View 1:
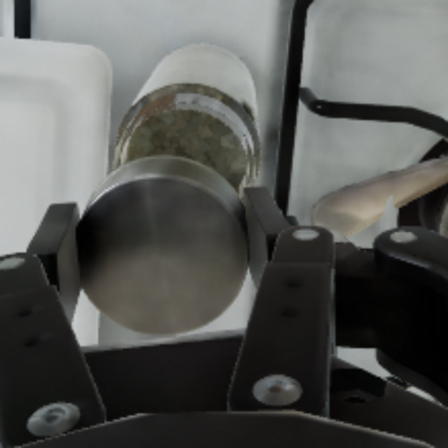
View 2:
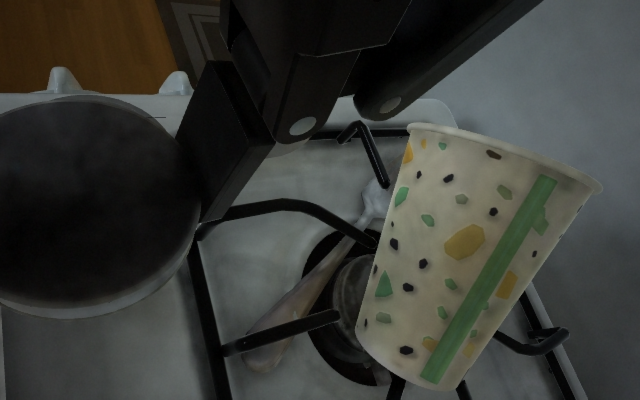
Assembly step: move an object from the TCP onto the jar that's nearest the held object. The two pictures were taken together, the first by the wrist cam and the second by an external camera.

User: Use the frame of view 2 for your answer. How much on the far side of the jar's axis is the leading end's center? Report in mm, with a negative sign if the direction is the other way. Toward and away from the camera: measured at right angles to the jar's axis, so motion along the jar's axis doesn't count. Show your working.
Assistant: View 2: leading end at (89, 216), jar at (97, 158)
View 1: leading end at (166, 234), jar at (184, 171)
Let g be the gap along the axis, d the offset away from view 2's camera, and s the offset to the right in view 2
s ≈ -3.0 mm
In view 2 it looks -13.1 mm out along the axis: 0.48 g + 0.88 d + 0.03 s = -13.1
In view 1 it looks 17.4 mm out along the axis: 0.36 g - 0.93 d - 0.12 s = 17.4
Solving: g = 3.8 mm, d = -16.9 mm
Final answer: -16.9

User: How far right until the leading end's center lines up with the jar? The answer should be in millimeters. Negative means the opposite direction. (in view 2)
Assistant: 3.0

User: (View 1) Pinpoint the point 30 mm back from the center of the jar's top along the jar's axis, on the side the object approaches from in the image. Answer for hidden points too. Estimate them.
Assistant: (173, 218)

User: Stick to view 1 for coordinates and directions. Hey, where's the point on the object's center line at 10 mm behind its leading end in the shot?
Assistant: (161, 251)

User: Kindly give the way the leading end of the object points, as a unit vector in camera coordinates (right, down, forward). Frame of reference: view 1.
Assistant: [0.02, -0.20, 0.98]

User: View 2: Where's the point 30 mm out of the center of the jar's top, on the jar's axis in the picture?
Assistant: (89, 80)

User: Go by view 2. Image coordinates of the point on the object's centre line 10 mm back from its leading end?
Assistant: (86, 199)

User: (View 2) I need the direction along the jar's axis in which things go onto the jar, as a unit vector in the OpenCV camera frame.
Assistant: [-0.43, 0.39, 0.81]

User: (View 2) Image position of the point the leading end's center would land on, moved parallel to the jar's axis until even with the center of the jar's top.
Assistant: (90, 222)

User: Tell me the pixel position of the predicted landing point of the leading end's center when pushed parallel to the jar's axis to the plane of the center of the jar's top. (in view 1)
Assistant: (167, 227)
